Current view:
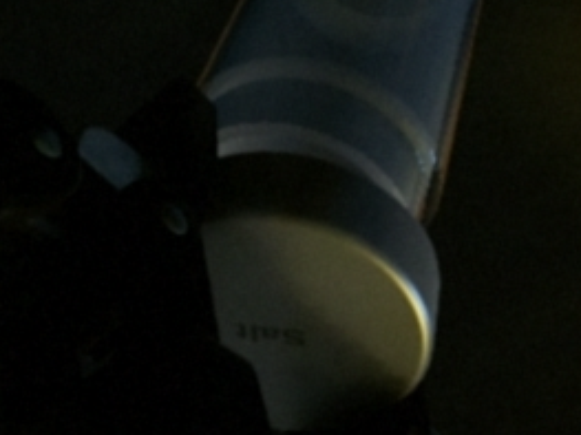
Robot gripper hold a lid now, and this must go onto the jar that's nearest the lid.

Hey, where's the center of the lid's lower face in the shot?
(287, 268)
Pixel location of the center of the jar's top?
(303, 180)
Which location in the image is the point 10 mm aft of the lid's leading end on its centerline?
(275, 317)
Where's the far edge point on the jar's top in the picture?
(273, 266)
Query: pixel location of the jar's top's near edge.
(337, 78)
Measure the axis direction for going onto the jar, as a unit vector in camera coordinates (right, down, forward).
[0.24, -0.67, 0.71]
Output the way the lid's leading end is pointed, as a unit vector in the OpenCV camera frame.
[0.18, -0.67, 0.72]
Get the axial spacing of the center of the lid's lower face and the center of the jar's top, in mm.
19.7 mm
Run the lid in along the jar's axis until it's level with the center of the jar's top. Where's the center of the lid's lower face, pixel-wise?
(315, 184)
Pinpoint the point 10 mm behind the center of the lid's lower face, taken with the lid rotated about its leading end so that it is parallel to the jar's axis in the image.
(271, 317)
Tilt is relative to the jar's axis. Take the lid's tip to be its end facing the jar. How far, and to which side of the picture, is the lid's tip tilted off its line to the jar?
3° to the left
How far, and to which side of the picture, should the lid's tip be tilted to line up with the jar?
3° to the right
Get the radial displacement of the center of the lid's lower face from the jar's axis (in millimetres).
2.1 mm
